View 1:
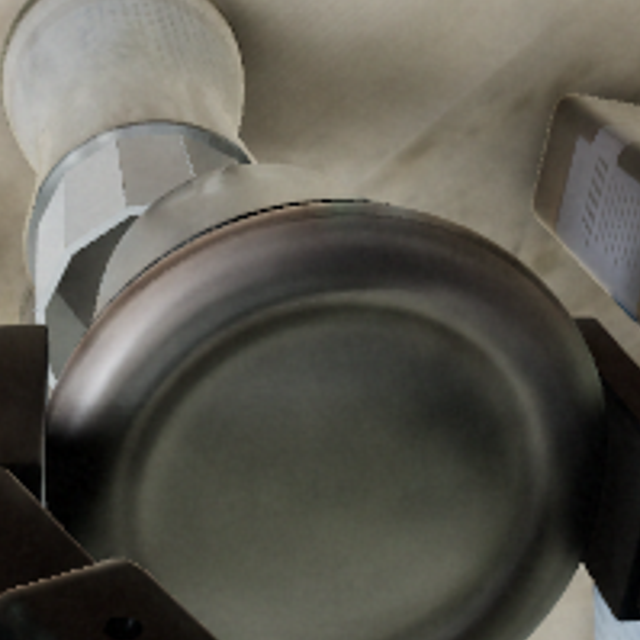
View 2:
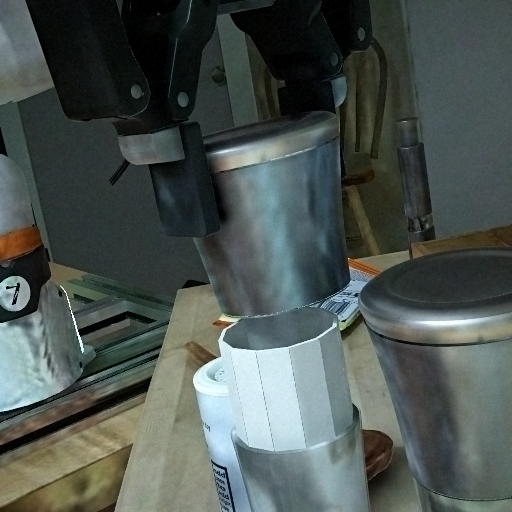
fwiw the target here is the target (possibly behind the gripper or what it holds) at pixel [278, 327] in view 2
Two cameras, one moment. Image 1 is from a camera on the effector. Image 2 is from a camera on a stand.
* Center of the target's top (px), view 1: (172, 331)
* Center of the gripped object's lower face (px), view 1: (257, 320)
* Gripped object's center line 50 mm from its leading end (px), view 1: (319, 464)
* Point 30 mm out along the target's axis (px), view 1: (190, 423)
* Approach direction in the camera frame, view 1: [0.05, -0.37, 0.93]
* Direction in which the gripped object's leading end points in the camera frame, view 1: [0.05, -0.30, 0.95]
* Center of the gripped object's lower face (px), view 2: (285, 295)
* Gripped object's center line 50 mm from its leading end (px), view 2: (253, 161)
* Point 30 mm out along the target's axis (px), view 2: (263, 246)
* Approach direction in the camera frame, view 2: [0.18, 0.95, 0.26]
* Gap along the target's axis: 8 mm
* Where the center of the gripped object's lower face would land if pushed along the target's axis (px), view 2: (289, 314)
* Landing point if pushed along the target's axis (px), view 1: (251, 300)
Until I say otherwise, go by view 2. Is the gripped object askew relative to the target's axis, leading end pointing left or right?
Right
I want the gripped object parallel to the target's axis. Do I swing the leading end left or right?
Left
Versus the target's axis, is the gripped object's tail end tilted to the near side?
No
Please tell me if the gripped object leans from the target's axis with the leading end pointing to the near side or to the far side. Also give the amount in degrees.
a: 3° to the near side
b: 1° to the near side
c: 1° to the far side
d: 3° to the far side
a
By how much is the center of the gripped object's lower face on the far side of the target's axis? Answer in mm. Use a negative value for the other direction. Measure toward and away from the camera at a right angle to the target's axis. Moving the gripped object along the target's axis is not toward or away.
12
